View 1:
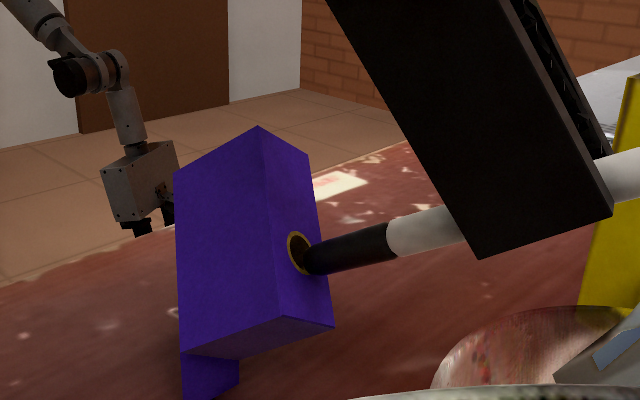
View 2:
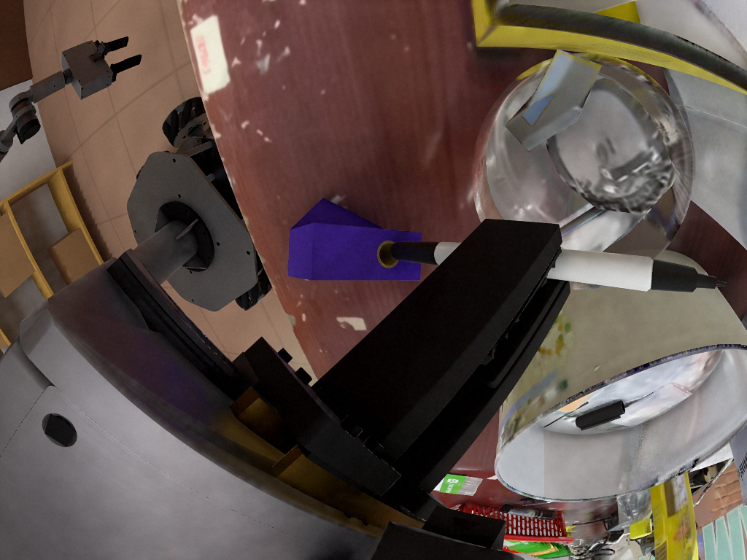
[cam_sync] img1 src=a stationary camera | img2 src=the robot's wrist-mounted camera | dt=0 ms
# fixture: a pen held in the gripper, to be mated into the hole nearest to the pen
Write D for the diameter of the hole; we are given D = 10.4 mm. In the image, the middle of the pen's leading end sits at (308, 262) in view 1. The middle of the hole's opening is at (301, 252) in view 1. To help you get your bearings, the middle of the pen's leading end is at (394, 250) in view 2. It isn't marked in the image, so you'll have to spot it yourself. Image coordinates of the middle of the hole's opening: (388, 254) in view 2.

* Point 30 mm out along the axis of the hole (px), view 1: (393, 214)
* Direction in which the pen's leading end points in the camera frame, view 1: [-0.78, 0.27, 0.56]
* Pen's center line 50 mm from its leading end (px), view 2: (485, 257)
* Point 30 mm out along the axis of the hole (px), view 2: (430, 253)
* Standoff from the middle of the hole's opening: 1 mm
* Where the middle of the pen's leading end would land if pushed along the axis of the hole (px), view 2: (393, 250)
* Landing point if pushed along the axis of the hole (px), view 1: (306, 263)
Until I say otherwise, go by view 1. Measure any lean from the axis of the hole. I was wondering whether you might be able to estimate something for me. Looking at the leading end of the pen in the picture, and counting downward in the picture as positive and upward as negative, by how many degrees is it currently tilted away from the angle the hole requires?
-5°
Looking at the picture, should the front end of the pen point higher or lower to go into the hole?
lower
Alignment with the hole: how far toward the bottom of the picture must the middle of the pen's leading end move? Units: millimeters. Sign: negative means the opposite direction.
-3
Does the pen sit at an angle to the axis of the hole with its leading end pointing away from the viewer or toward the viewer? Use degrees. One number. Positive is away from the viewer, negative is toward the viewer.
+6
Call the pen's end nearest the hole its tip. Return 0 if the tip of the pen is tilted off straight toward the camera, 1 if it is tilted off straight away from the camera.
1
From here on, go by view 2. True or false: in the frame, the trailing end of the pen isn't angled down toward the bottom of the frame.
False
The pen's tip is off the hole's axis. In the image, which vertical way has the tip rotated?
Up
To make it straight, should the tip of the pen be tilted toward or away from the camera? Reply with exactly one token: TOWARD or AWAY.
AWAY
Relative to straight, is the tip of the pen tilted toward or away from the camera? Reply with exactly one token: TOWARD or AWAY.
TOWARD
